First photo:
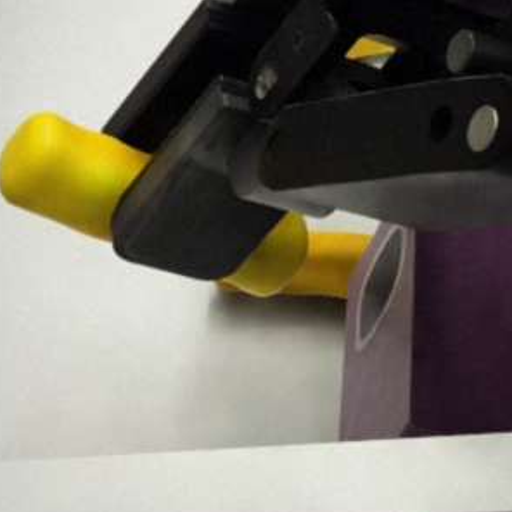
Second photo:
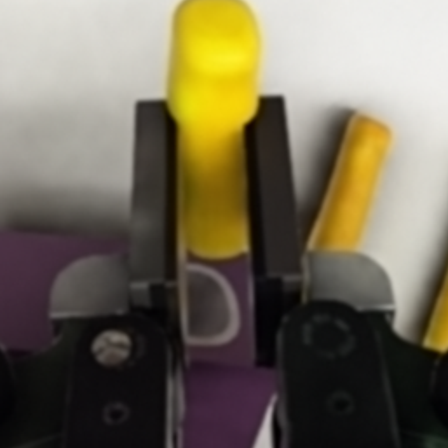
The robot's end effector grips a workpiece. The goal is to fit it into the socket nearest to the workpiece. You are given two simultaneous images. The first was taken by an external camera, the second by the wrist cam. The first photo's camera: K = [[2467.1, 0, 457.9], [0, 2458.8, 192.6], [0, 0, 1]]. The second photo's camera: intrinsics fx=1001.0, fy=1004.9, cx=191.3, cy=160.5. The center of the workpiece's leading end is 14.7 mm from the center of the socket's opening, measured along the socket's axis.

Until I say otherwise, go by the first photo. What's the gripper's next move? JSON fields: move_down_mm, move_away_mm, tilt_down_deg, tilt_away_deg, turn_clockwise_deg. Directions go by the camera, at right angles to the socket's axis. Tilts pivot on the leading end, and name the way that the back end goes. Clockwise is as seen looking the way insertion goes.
{"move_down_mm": -0.6, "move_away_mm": -3.9, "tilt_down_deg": 2, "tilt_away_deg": 20, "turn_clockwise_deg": 0}
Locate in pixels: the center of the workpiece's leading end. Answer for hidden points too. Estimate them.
(290, 257)
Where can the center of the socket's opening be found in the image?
(380, 283)
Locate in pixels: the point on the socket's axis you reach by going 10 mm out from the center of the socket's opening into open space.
(323, 264)
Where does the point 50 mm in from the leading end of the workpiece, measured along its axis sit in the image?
(27, 157)
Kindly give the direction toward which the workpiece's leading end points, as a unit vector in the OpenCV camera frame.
[0.76, 0.32, 0.57]
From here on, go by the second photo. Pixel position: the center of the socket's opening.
(185, 300)
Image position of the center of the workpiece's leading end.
(214, 231)
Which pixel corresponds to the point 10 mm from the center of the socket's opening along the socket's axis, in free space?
(196, 261)
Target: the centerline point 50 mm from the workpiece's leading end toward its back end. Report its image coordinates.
(215, 29)
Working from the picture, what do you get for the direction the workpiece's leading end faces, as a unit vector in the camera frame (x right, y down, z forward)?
[0.01, 0.62, 0.79]
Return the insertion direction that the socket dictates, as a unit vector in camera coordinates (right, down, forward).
[-0.20, 0.79, 0.58]
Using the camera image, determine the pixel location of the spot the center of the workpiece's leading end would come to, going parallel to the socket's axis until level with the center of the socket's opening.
(197, 290)
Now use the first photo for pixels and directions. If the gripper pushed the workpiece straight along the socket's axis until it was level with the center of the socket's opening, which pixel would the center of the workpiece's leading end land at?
(373, 285)
